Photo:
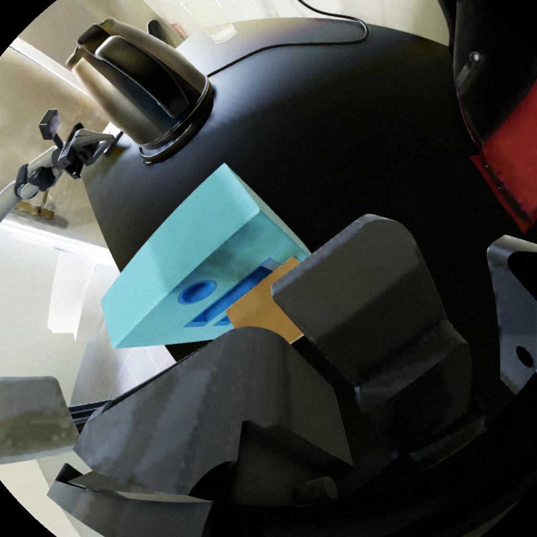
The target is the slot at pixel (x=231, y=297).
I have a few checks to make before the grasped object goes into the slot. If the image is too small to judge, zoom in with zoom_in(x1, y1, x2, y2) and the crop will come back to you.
zoom_in(170, 190, 390, 410)
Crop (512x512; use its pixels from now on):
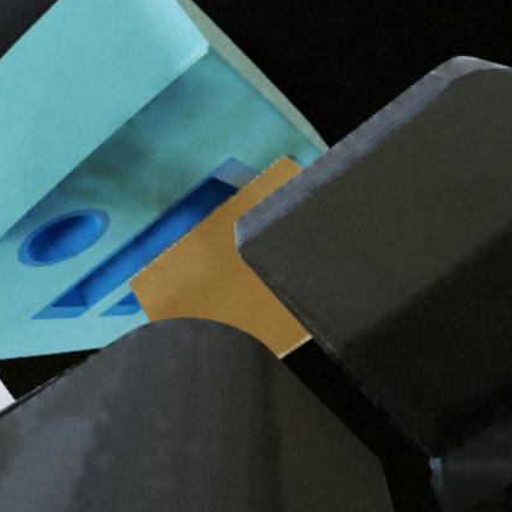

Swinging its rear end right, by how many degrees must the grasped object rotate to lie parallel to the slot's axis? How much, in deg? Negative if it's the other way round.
0

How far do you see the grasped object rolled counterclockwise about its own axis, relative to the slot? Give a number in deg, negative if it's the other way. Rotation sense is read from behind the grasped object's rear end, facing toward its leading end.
+2

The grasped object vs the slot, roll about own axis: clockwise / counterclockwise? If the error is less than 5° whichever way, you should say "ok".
ok

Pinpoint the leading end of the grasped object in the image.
x=212, y=224

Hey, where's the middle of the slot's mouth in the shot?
x=142, y=249

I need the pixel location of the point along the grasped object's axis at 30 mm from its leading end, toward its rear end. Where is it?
x=282, y=333

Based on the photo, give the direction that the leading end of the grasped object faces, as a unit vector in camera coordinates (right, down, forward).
[-0.52, -0.77, 0.37]

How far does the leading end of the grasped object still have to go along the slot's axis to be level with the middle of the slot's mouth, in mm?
2.5 mm

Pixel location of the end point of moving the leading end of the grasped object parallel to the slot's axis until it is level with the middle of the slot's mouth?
x=207, y=215
